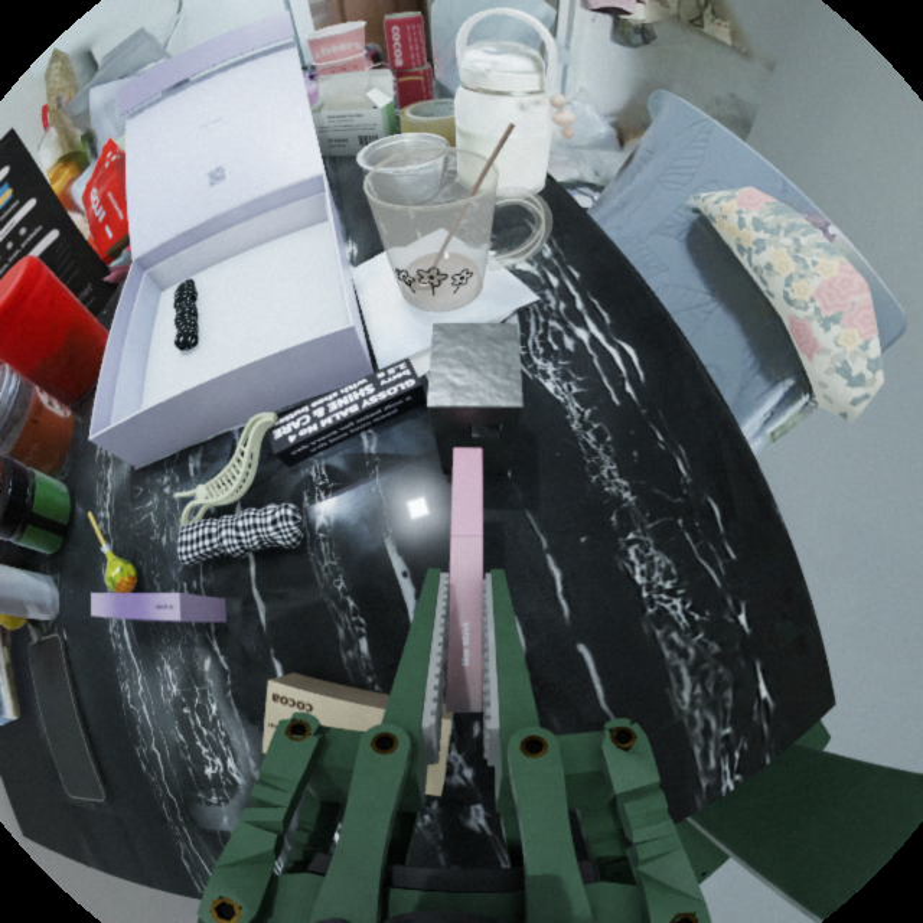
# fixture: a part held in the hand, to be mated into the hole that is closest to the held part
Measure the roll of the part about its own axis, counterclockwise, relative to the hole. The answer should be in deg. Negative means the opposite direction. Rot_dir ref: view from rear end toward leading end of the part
-2
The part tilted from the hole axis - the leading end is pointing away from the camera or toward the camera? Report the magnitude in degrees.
away, 10°
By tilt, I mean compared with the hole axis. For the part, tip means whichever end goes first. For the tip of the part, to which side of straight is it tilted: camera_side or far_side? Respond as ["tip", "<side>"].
["tip", "far_side"]
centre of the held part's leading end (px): [467, 454]
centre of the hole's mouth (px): [485, 430]
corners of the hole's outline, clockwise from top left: [469, 423], [501, 424], [500, 437], [470, 437]
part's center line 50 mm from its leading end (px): [466, 558]
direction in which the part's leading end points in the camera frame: [0.02, -0.85, 0.52]
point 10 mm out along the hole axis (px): [485, 450]
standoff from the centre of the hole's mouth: 12.5 mm
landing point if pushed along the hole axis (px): [468, 430]
